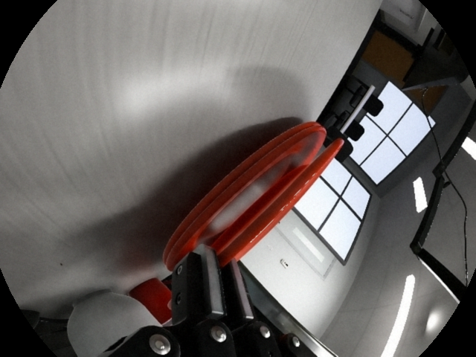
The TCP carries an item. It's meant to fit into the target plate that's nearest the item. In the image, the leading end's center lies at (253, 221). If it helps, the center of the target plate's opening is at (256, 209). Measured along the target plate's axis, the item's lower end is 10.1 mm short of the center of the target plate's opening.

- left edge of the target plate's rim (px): (188, 266)
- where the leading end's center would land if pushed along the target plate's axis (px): (247, 214)
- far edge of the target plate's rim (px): (260, 216)
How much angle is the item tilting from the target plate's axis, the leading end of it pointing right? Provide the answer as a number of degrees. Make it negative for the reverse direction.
-3
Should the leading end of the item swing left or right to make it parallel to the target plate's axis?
right
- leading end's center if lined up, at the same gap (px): (261, 215)
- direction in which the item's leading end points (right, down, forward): [-0.67, -0.65, 0.34]
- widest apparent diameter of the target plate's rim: 200 px
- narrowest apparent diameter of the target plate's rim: 32 px
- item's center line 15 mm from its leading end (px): (262, 230)
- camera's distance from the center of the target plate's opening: 23.0 cm
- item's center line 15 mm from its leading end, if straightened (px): (261, 230)
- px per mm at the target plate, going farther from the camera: 0.1
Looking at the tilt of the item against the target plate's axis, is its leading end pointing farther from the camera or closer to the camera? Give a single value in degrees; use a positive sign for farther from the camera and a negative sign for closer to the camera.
2
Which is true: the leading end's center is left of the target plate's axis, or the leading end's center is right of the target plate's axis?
left
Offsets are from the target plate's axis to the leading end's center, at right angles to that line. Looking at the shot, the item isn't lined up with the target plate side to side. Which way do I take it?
Right
